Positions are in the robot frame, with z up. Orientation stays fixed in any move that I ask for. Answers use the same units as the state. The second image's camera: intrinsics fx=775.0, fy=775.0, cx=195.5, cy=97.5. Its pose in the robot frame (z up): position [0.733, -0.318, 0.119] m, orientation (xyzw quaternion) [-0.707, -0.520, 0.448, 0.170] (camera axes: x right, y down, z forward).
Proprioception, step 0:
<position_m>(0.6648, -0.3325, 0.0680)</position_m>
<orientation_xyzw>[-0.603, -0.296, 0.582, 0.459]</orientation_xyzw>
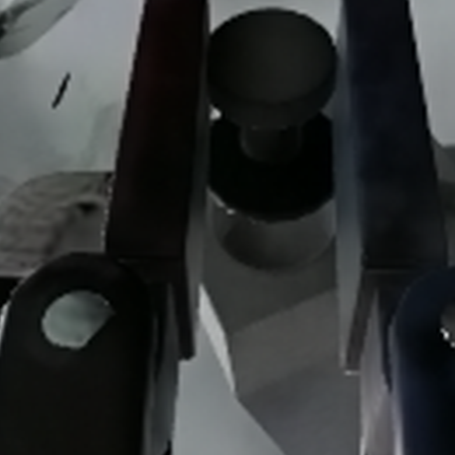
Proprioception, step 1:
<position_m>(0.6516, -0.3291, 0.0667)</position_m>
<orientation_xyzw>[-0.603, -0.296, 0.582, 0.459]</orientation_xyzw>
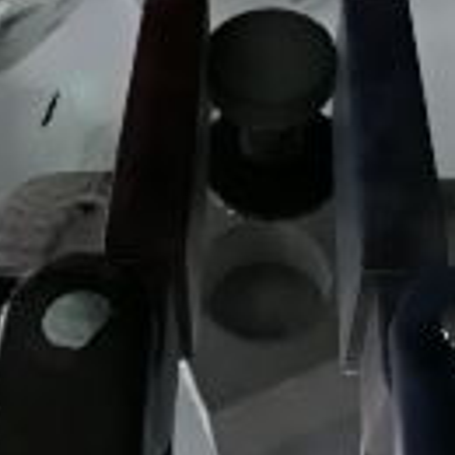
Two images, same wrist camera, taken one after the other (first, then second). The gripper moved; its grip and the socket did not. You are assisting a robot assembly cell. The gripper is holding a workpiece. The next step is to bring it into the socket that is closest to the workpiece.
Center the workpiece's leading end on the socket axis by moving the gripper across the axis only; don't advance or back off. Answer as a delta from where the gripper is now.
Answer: (0.0024, -0.0029, 0.0005)

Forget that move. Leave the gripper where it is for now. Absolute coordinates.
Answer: (0.6516, -0.3291, 0.0667)
